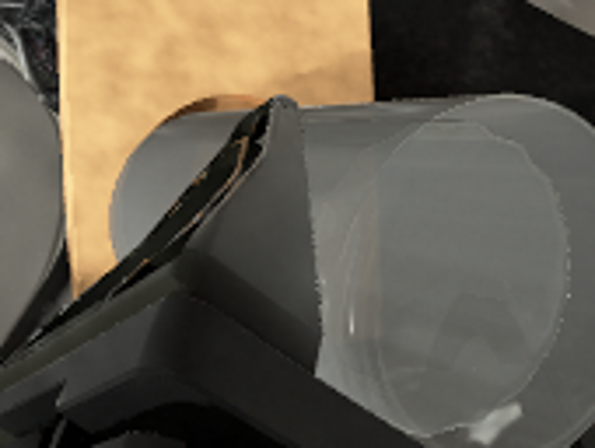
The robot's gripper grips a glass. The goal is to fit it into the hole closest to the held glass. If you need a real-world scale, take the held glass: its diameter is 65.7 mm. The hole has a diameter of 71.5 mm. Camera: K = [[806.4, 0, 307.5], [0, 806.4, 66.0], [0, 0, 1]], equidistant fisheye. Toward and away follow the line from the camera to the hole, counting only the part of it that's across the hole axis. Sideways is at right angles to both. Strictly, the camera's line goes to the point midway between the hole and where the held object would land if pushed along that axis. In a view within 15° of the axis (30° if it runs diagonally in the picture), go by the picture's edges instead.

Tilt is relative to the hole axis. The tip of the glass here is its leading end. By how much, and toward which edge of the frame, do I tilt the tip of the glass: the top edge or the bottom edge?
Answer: 4° toward the top edge

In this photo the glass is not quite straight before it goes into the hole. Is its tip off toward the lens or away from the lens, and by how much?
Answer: Toward the lens, 4°

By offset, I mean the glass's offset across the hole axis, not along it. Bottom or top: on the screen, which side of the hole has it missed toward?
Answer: bottom

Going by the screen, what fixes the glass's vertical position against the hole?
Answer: Bring it higher

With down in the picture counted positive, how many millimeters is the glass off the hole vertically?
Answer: 6 mm

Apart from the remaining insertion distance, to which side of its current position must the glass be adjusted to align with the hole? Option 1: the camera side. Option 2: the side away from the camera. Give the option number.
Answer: 2

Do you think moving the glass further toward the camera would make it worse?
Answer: Yes

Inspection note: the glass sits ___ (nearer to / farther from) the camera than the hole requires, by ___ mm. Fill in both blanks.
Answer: Nearer to, 6 mm
